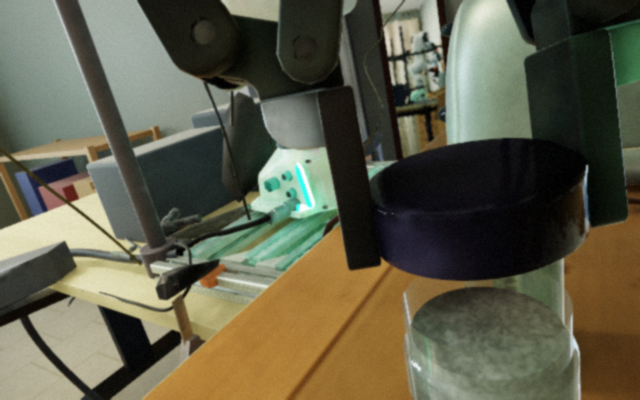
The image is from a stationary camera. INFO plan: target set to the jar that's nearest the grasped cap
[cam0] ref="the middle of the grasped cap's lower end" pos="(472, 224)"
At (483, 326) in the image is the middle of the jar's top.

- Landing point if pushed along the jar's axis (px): (482, 337)
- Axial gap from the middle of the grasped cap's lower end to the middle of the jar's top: 30.6 mm
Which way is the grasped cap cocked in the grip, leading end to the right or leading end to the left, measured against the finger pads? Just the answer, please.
Right
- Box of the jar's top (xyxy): [410, 286, 567, 379]
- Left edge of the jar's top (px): (410, 325)
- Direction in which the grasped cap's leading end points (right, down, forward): [0.25, 0.91, 0.34]
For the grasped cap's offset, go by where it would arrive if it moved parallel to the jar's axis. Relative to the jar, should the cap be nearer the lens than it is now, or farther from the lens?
Farther
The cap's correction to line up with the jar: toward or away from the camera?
Away
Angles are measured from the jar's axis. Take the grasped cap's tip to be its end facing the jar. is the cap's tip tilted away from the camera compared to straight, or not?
yes
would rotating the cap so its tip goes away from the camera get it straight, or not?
no
